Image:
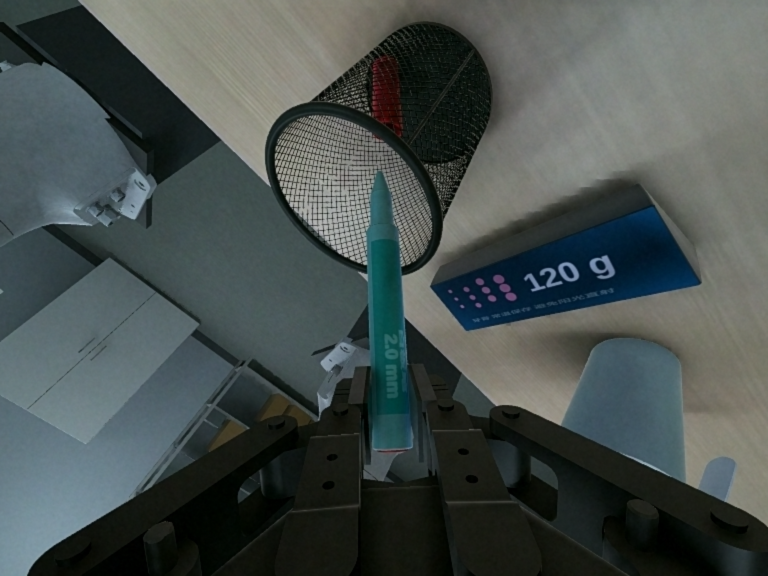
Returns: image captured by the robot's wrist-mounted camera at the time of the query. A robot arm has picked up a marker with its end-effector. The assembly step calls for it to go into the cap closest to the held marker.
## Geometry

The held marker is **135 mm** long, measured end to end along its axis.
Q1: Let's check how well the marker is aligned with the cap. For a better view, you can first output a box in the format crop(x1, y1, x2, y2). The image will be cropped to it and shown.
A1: crop(320, 100, 460, 240)
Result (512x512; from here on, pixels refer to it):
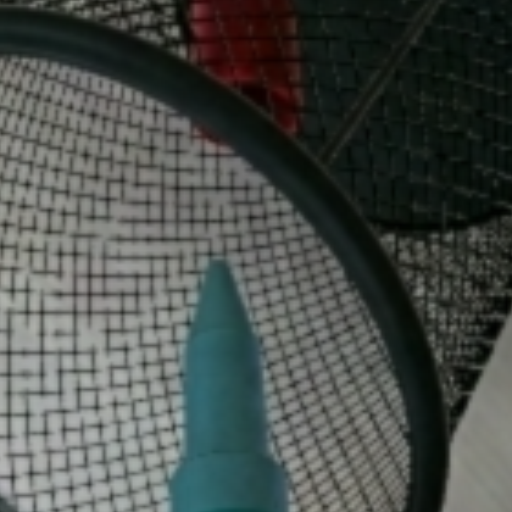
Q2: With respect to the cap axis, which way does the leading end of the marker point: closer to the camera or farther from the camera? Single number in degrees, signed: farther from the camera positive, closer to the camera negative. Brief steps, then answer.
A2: If it were straight, the marker would be seen about 59° from end-on
It's seen about 52° from end-on
Its rear end leans 59 - 52 = 7° closer to the camera, so its leading end points farther from the camera
Final answer: 7
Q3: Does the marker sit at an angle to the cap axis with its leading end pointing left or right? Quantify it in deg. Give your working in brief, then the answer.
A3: Leading end at (218, 264)
30 mm back along its center line: (226, 445)
If it were straight, that would be at (223, 458)
The difference has a component of 4.4 px right
At about 7.23 px/mm, that's 4.4 / 7.23 = 0.6 mm
Its rear end leans asin(0.6 / 30) = 1° that way, so its leading end points left
Final answer: 1 degree left
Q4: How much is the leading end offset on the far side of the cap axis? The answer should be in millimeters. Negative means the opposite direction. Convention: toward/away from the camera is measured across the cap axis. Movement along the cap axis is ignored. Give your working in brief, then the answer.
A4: Leading end at (218, 264), cap at (246, 118)
Gap along the axis ≈ 23.7 mm
Pushed straight in, it lands at (214, 120)
Its miss has a component of 1.5 px farther from the camera
Scale that way ≈ 4.34 px/mm
Offset = 1.5 / 4.34 = 0.3 mm
Final answer: 0.3
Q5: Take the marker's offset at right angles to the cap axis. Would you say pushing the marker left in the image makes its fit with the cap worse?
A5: Yes
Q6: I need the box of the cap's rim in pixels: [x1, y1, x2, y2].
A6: [200, 87, 293, 147]
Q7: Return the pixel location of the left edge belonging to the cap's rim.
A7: (199, 119)
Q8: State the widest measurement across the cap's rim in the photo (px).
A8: 93
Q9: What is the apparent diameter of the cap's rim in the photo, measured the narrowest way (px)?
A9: 60
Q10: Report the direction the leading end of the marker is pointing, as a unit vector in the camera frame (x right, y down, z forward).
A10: [-0.04, -0.94, 0.34]
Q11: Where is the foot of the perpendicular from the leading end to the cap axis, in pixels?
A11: (251, 262)
